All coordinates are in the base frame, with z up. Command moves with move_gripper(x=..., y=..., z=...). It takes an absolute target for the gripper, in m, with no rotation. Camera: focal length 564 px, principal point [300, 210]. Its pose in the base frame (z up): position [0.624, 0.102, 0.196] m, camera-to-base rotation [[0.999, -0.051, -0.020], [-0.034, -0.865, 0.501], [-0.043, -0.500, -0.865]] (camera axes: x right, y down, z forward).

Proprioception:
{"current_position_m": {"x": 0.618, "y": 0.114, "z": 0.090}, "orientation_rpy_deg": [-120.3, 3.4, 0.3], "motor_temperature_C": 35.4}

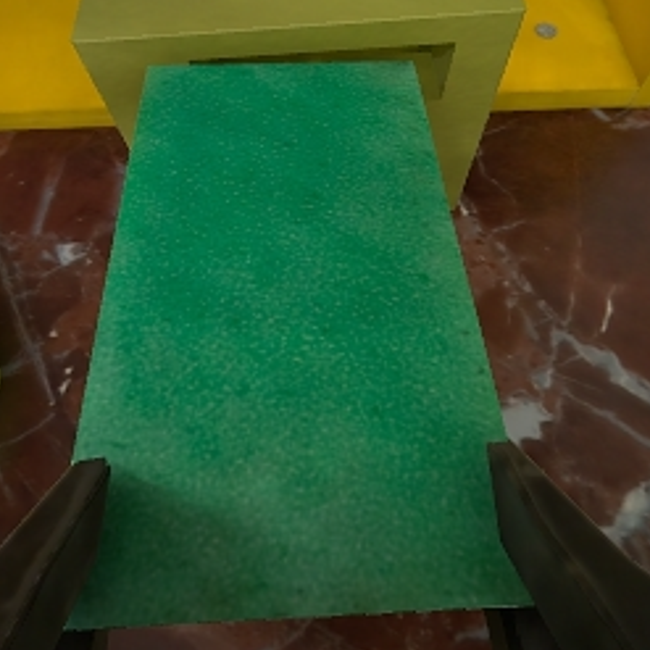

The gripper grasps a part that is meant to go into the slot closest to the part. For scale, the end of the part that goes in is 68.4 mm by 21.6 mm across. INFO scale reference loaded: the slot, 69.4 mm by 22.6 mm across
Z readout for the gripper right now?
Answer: 0.090
